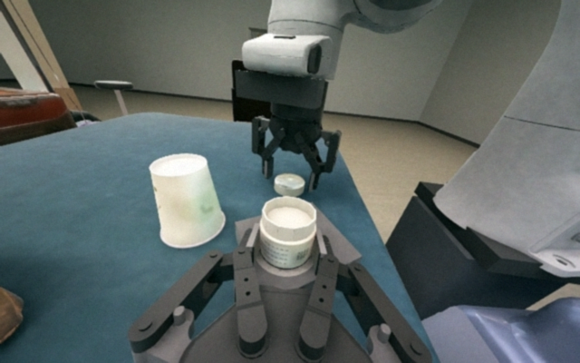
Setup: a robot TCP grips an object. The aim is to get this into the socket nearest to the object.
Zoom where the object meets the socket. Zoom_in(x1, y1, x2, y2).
zoom_in(230, 170, 350, 290)
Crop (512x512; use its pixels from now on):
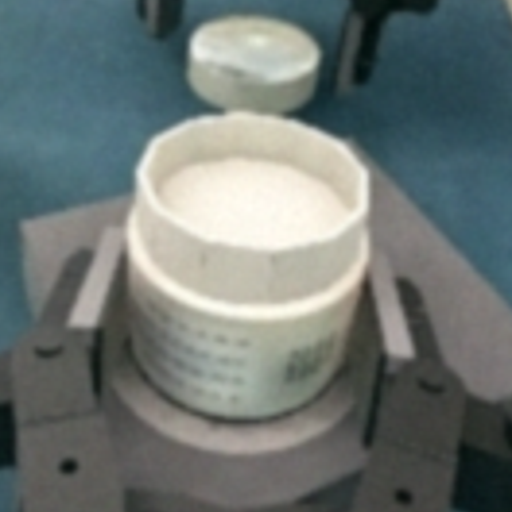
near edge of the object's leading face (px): [225, 421]
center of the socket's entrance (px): [237, 318]
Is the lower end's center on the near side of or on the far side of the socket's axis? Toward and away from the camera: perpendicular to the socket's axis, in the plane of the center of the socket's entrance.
near side
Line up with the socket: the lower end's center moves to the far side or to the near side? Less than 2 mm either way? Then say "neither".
far side
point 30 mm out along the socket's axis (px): [249, 227]
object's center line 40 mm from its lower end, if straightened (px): [254, 201]
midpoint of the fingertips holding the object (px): [242, 284]
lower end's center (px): [237, 330]
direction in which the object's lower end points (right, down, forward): [-0.09, 0.90, 0.43]
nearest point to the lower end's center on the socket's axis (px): [238, 310]
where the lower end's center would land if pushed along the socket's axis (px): [236, 338]
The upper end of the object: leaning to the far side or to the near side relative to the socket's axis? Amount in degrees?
far side, 6 degrees
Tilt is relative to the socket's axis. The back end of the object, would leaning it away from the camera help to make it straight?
No
